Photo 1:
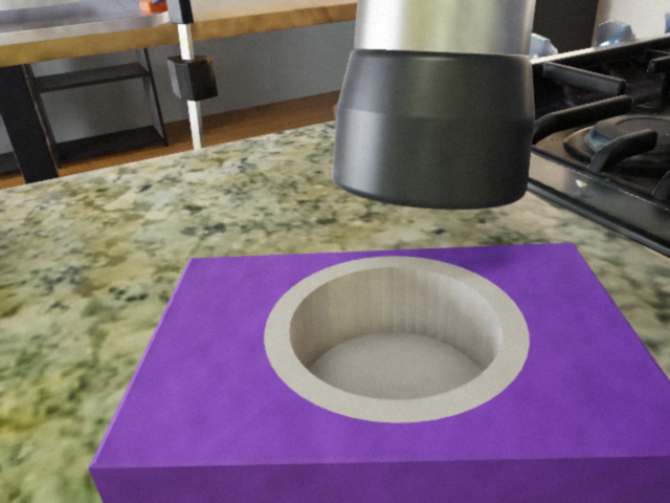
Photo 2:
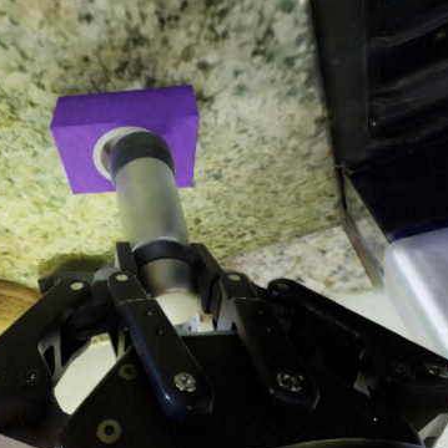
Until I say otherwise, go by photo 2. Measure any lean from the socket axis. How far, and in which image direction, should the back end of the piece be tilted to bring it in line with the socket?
5° to the left
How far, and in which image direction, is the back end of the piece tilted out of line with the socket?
5° to the right
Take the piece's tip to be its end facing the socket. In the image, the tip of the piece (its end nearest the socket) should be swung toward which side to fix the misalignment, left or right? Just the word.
right
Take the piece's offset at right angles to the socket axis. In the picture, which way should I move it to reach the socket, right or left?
left
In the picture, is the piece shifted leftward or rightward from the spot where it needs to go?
It's shifted rightward.
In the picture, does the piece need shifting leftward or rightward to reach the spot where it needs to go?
It needs shifting leftward.
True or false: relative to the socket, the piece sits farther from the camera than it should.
False
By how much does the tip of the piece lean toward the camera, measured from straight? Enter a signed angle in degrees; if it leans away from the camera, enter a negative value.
-11°
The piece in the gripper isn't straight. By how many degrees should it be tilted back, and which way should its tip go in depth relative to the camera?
11°, tip toward the camera
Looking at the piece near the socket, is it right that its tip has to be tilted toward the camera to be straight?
Yes
